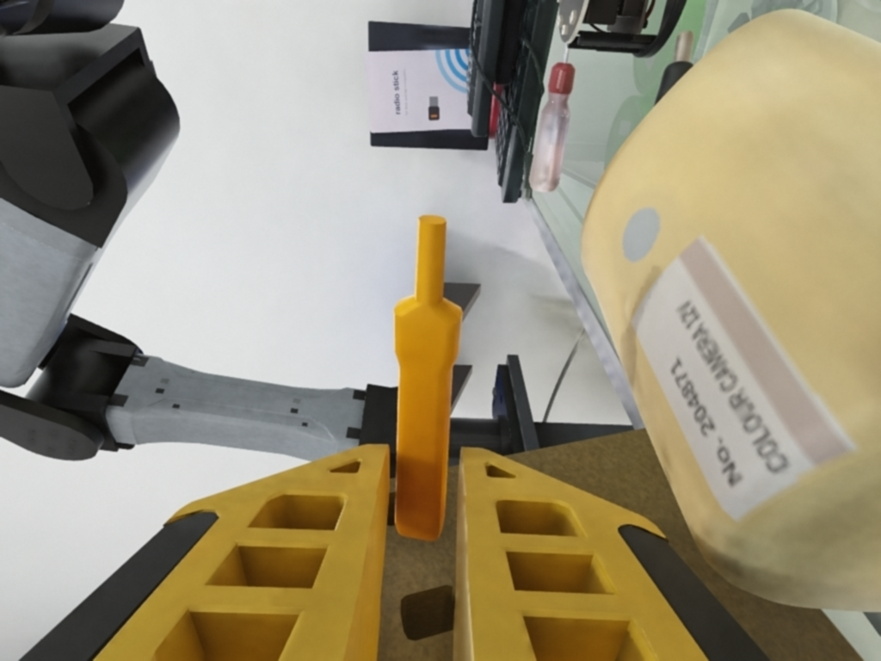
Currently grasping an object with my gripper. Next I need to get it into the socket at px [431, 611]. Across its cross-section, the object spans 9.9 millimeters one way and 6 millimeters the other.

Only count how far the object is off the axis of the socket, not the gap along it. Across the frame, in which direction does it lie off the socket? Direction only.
left

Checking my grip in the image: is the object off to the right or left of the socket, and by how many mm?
Left, 3.5 mm

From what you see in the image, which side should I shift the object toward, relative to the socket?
The right

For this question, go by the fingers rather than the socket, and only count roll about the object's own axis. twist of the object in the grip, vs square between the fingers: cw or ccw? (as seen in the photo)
cw

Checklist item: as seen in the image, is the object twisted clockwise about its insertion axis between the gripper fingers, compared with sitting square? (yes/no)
Yes

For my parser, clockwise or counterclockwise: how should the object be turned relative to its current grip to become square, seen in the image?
counterclockwise

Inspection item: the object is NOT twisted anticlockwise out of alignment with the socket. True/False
True

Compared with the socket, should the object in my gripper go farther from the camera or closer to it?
It should go closer to the camera.

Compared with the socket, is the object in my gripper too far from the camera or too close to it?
It's too far from the camera.
